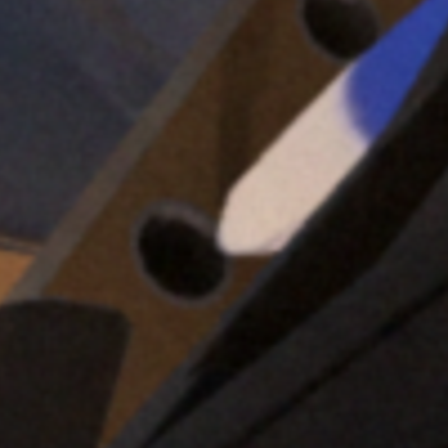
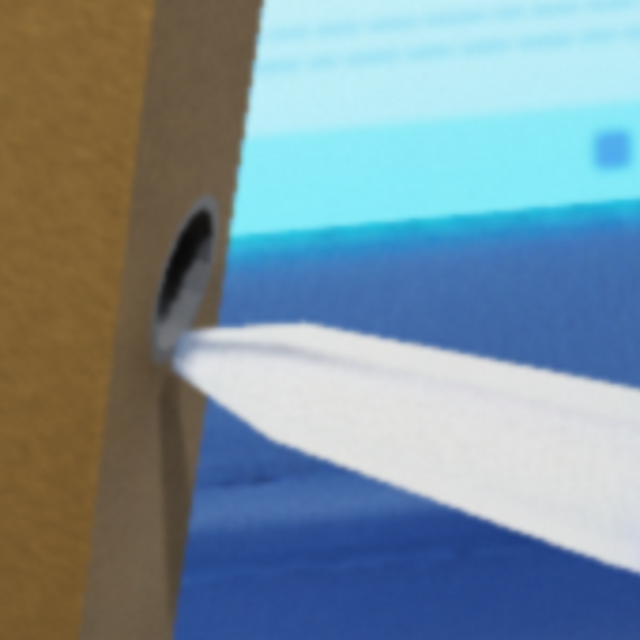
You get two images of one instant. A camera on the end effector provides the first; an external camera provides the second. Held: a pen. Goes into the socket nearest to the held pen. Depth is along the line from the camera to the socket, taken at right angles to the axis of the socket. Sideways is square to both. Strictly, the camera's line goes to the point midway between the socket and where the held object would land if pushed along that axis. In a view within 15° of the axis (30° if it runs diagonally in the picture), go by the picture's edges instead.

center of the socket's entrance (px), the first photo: (182, 252)
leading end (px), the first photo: (227, 242)
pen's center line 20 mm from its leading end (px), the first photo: (318, 168)
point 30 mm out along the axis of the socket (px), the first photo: (319, 126)
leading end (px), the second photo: (180, 351)
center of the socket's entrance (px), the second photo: (184, 279)
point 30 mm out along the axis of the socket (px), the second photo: (606, 401)
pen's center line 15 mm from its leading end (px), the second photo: (384, 408)
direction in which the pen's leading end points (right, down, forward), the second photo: [-0.87, -0.27, 0.42]
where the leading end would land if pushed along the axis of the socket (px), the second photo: (162, 345)
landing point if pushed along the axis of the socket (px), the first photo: (221, 247)

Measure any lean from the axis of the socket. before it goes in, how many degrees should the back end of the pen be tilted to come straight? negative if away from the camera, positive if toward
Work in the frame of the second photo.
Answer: -2°

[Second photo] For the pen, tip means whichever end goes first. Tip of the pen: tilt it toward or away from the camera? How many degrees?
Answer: Toward, 2°

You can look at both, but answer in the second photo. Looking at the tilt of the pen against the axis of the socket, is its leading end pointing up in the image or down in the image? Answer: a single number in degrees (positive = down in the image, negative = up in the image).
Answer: 1

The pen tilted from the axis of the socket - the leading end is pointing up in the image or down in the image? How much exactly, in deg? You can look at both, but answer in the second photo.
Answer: 1 degree down
